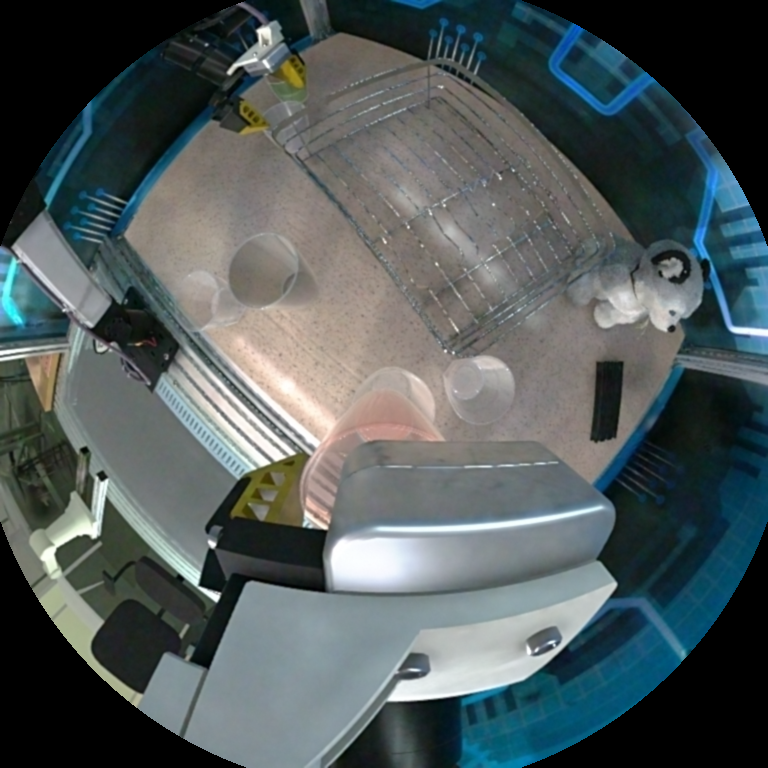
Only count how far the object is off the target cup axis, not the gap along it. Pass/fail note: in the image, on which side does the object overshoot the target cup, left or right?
Left
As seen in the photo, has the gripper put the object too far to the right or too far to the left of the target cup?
It has put it too far to the left.
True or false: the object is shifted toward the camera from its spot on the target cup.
False
